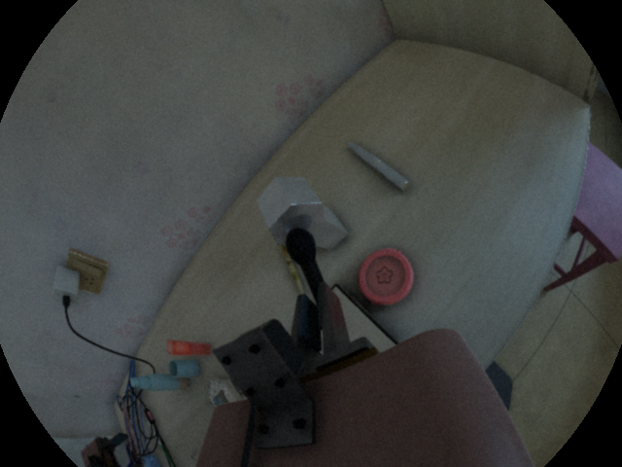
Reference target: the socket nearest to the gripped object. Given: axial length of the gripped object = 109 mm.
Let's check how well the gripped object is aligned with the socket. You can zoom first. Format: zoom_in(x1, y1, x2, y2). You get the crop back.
zoom_in(230, 200, 330, 300)
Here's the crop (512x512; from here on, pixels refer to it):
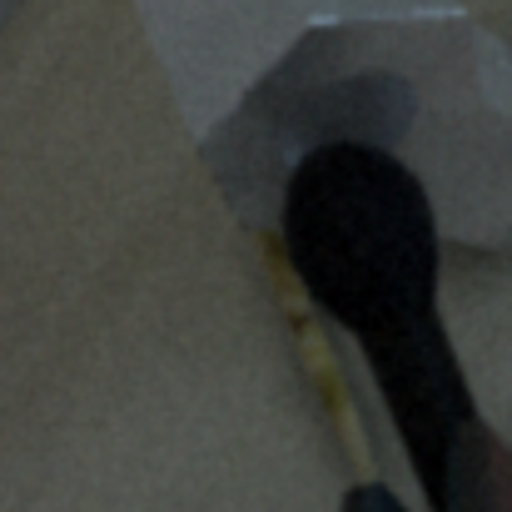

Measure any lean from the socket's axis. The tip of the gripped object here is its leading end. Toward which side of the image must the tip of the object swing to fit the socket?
Left

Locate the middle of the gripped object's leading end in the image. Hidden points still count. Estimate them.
[327, 154]

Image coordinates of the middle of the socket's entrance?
[351, 128]

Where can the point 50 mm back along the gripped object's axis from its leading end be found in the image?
[424, 389]

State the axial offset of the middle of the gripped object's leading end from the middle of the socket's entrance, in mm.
2.7 mm
